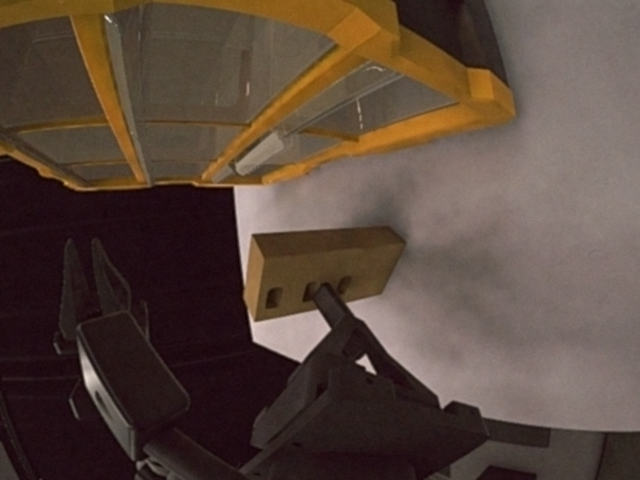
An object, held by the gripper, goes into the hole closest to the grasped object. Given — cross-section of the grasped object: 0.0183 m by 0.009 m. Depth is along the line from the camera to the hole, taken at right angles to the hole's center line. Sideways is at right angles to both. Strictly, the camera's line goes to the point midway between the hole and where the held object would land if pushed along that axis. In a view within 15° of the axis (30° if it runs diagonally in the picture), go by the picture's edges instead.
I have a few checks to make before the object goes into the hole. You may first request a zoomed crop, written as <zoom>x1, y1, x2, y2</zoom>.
<zoom>270, 270, 400, 400</zoom>
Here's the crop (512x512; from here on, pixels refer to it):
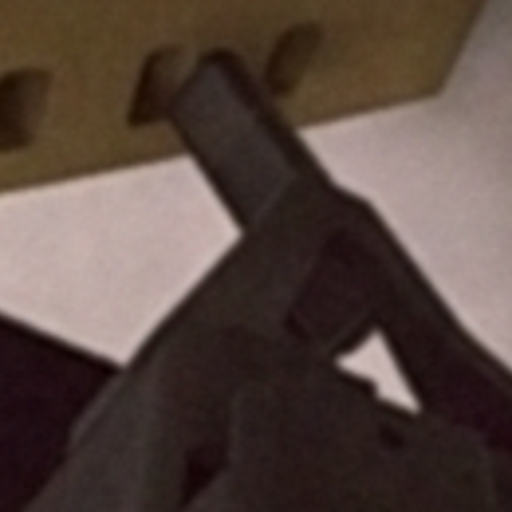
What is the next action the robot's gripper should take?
Turn the object 26 degrees counterclockwise, as seen from its rear end. Move the object 6 mm left and 5 mm to the near side. Then push it straight in.
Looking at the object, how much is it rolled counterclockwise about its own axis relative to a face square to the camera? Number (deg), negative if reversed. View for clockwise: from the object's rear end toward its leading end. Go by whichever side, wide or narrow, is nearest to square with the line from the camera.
27
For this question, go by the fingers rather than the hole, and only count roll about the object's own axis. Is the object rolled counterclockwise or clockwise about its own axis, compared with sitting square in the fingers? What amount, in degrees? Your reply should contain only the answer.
clockwise, 9 degrees
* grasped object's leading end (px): (198, 80)
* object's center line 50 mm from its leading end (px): (343, 287)
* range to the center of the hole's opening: 20.4 cm
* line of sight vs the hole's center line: 54 degrees
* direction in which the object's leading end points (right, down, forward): [-0.46, -0.57, 0.68]
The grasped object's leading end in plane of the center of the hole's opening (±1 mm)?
yes
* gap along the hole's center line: 0 mm
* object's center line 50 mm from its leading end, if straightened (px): (341, 288)
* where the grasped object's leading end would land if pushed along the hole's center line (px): (198, 79)
